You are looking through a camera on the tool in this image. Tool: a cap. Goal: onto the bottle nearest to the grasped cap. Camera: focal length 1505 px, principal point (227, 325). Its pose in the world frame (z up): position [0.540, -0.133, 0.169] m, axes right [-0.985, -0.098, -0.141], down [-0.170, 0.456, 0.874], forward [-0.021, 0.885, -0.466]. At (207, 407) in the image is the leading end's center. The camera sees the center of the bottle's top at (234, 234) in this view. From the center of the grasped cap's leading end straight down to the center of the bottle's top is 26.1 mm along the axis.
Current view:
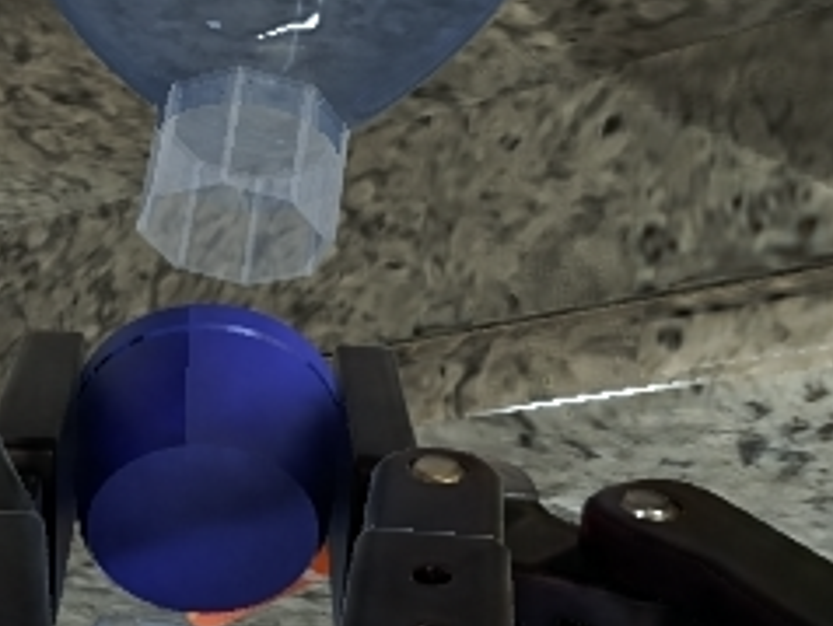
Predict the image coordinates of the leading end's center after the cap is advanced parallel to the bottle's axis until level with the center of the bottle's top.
(237, 223)

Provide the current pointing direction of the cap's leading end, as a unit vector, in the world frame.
[0.07, 0.45, -0.89]

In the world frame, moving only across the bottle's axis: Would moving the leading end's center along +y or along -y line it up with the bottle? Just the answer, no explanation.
+y

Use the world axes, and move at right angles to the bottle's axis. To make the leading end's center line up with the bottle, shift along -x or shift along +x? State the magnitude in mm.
0.2 mm +x

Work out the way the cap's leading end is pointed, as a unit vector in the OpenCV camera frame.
[0.02, -0.59, 0.81]

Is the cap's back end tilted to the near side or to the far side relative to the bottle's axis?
Near side

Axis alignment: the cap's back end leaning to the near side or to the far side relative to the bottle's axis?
Near side

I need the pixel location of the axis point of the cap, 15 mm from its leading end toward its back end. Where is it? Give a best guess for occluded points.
(204, 492)

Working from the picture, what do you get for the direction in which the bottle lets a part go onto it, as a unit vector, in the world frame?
[0.00, 0.00, -1.00]
